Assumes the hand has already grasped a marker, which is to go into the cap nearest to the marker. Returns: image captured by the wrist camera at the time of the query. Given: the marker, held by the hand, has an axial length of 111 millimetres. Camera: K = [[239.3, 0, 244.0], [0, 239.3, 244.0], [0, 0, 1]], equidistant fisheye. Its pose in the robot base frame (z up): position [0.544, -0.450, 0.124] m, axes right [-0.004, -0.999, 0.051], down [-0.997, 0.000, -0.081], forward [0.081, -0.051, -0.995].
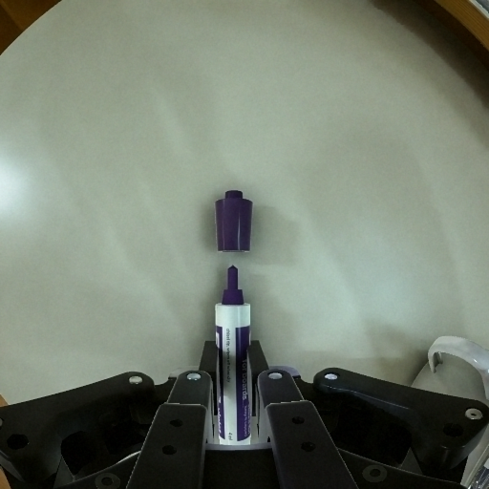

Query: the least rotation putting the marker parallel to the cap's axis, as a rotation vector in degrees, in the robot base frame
[0, -4, 0]
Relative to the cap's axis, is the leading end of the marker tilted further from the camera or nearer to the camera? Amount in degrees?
4° further
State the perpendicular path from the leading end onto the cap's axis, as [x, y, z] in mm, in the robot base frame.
[0.0, -0.5, 1.6]
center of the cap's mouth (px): (233, 251)
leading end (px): (232, 264)
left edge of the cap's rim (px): (221, 251)
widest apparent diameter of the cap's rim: 23 px
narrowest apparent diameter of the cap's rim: 1 px
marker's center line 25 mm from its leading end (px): (232, 316)
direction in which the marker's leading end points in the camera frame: [0.00, -0.99, 0.15]
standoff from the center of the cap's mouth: 0.006 m
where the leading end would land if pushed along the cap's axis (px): (232, 251)
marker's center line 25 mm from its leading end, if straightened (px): (233, 315)
